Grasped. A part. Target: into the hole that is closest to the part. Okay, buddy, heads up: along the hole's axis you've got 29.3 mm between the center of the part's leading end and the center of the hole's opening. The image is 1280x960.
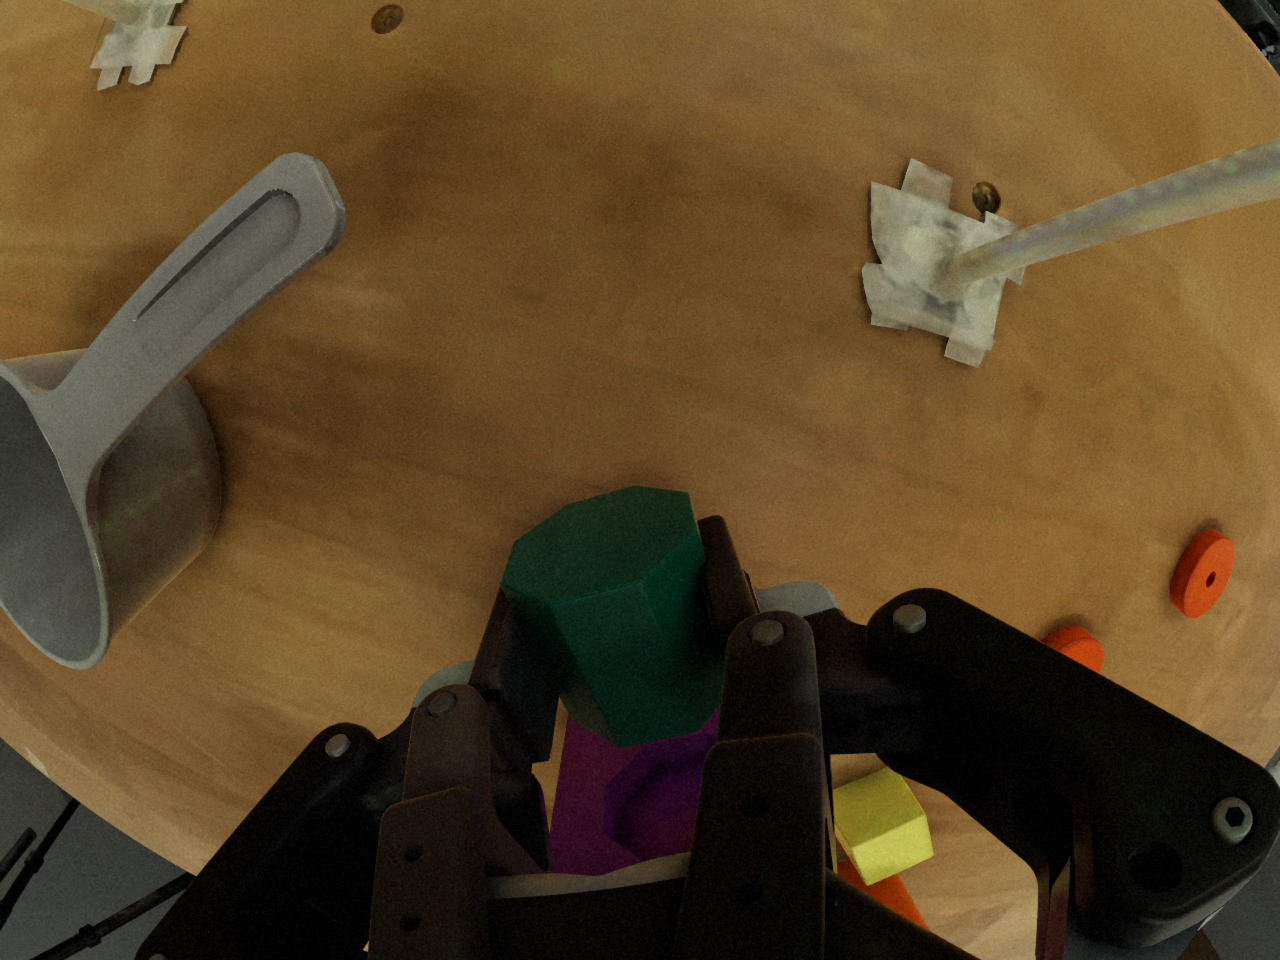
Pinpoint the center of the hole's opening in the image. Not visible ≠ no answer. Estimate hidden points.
(680, 793)
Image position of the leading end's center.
(654, 678)
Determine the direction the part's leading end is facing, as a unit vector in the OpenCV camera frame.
[0.29, 0.88, 0.39]
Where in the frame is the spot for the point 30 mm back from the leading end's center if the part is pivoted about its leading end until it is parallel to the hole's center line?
(609, 564)
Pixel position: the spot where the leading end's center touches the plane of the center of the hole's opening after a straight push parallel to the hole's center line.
(689, 762)
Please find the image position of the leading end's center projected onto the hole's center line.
(642, 710)
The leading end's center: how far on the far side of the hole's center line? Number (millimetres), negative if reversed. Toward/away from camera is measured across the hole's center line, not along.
8.8
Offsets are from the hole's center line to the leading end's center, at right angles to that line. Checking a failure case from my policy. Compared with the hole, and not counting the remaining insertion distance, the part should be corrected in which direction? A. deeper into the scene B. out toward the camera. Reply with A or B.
B
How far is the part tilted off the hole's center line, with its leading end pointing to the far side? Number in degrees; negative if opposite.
4
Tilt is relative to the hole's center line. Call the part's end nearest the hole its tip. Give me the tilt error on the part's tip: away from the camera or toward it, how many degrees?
Away from the camera, 4°
